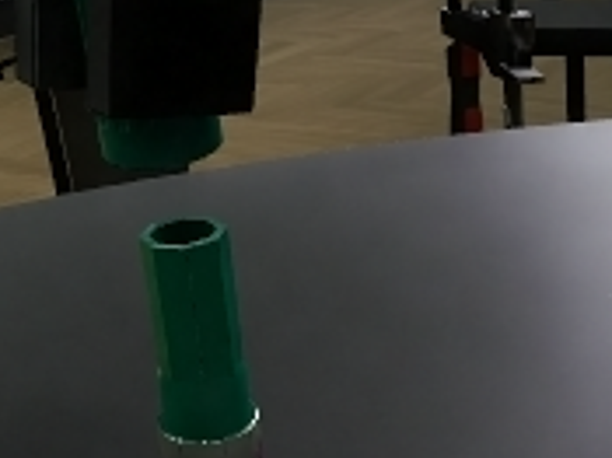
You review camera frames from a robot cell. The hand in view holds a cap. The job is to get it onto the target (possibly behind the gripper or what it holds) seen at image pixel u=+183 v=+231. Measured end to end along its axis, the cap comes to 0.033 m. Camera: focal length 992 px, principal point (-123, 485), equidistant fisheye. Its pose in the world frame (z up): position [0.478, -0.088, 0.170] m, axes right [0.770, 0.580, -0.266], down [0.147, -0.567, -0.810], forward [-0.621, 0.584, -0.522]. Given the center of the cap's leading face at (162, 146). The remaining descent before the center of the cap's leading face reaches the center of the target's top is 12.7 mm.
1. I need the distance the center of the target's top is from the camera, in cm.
14.6 cm

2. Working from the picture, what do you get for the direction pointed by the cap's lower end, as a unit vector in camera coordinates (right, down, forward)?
[0.29, 0.75, 0.59]

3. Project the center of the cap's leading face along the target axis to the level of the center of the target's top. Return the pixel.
(175, 229)

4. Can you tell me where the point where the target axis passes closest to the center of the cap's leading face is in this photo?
(169, 148)

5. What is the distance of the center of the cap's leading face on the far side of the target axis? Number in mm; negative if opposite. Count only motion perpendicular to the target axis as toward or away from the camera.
1.4

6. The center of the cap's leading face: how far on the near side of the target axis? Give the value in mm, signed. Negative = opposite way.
-1.4

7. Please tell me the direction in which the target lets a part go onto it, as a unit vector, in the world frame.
[0.00, 0.00, -1.00]

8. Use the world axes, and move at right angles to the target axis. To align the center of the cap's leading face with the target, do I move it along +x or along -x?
+x

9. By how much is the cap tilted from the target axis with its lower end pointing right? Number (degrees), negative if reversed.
0

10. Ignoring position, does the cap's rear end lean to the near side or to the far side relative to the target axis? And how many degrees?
5 deg to the near side

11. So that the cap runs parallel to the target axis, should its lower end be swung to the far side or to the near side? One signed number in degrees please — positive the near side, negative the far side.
5
